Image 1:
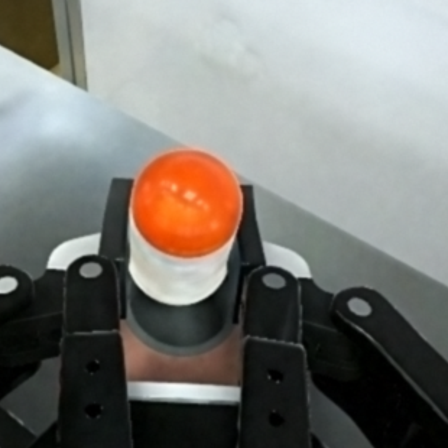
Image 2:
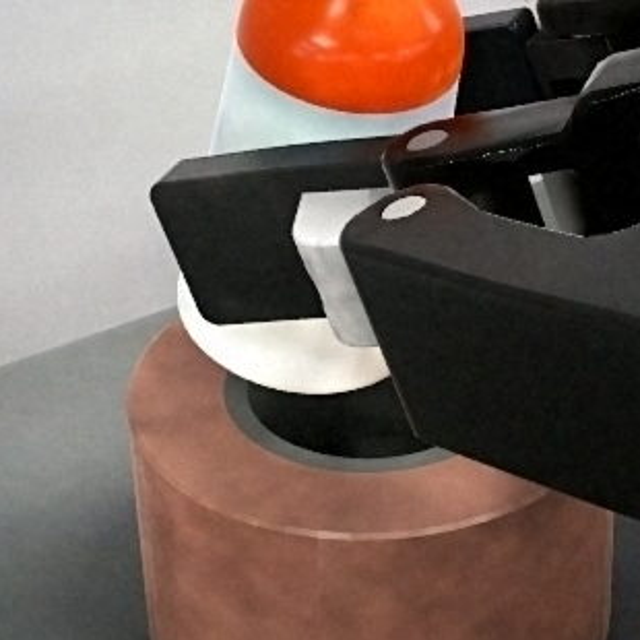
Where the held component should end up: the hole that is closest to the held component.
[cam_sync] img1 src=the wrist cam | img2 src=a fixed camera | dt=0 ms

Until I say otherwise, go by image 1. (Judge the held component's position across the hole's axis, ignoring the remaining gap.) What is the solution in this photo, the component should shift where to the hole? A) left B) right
B
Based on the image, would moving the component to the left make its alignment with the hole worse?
Yes
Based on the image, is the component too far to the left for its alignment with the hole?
Yes
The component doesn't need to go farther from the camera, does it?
No, it doesn't.
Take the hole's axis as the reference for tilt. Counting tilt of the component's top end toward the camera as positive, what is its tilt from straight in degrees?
13°
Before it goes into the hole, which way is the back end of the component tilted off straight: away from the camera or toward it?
The back end is tilted 13° toward the camera.
